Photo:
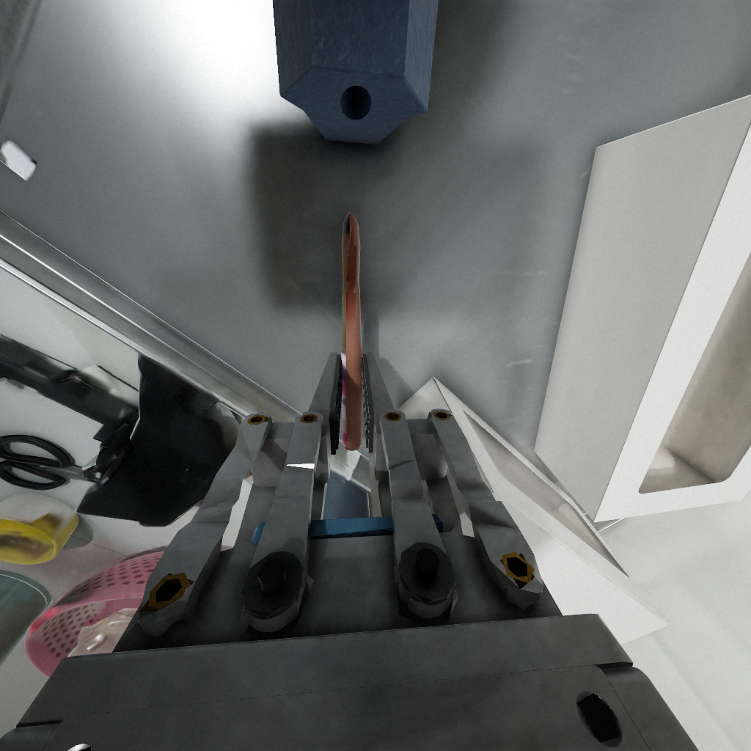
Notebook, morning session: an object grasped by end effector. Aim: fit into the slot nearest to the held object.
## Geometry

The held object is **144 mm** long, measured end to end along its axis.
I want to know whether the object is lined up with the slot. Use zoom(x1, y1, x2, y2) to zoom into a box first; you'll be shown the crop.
zoom(80, 0, 530, 450)
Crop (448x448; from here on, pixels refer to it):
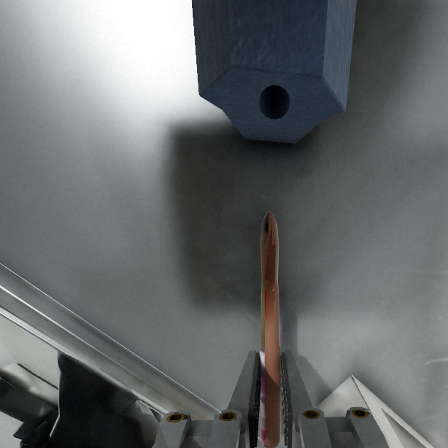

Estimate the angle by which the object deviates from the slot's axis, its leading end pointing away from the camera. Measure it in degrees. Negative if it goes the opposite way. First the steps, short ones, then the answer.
If it were straight, the object would be seen about 87° from end-on
It's seen about 84° from end-on
Its rear end leans 87 - 84 = 3° closer to the camera, so its leading end points farther from the camera
Answer: +3

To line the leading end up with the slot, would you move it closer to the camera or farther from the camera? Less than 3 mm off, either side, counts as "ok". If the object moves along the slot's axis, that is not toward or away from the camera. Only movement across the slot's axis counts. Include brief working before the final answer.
Leading end at [269, 213], slot at [274, 104]
Gap along the axis ≈ 39.1 mm
Pushed straight in, it lands at [269, 114]
Its miss has a component of 10.2 px farther from the camera
Scale that way ≈ 0.88 px/mm
Offset = 10.2 / 0.88 = 11.6 mm
Answer: closer

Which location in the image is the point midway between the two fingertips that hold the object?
[270, 367]

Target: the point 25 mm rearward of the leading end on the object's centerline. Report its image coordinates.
[269, 265]

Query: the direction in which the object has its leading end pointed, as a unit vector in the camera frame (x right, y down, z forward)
[0.02, -0.92, -0.40]

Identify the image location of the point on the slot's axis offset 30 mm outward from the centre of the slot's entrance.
[273, 190]

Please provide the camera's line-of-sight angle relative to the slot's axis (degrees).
73

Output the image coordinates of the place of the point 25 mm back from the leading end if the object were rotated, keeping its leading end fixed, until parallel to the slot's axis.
[268, 265]

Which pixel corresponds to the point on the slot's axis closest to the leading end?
[273, 212]
